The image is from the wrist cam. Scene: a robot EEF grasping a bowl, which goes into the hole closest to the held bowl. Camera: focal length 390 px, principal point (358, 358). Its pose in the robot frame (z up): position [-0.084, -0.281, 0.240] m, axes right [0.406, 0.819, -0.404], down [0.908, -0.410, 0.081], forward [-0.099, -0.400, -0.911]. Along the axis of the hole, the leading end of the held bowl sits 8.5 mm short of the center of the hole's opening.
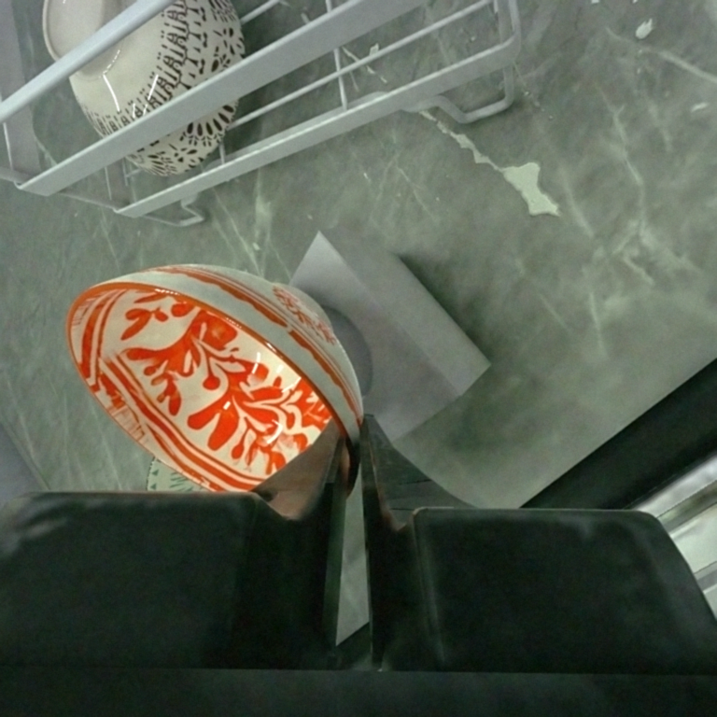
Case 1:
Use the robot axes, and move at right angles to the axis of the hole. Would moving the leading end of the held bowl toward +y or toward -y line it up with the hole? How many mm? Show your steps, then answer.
Move toward the bottom of the picture ≈ 21.7 mm, along [0.98, -0.06, -0.18]
Move further from the camera ≈ -5.7 mm, along [-0.12, -0.94, -0.31]
y: 21.7 × -0.06 + -5.7 × -0.94 = 4.1 mm
Answer: +y, 4.1 mm
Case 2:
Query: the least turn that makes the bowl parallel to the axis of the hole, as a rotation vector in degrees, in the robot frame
[3, -20, -7]
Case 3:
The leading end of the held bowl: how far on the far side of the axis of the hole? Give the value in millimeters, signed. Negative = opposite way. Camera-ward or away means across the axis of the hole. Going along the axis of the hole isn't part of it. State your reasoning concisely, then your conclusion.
Leading end at (288, 326), hole at (327, 357)
Gap along the axis ≈ 8.5 mm
Pushed straight in, it lands at (301, 321)
Its miss has a component of 7.8 px further from the camera
Scale that way ≈ 1.38 px/mm
Offset = 7.8 / 1.38 = 5.7 mm
Answer: 5.7
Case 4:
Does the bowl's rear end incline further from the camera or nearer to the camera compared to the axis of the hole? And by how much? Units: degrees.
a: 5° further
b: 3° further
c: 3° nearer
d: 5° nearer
d
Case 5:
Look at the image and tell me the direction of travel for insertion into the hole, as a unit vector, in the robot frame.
[-0.15, 0.33, -0.93]
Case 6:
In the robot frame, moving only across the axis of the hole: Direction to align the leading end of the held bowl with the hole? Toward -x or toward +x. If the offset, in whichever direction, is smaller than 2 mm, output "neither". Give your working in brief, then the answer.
Move toward the bottom of the picture ≈ 21.7 mm, along [0.98, -0.06, -0.18]
Move further from the camera ≈ -5.7 mm, along [-0.12, -0.94, -0.31]
x: 21.7 × 0.98 + -5.7 × -0.12 = 22.0 mm
Answer: +x
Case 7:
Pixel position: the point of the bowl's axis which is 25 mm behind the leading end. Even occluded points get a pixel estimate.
(262, 358)
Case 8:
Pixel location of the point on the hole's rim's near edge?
(366, 342)
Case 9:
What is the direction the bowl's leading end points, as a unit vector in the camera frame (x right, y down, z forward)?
[0.34, -0.62, 0.71]
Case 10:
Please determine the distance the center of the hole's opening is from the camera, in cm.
19.2 cm
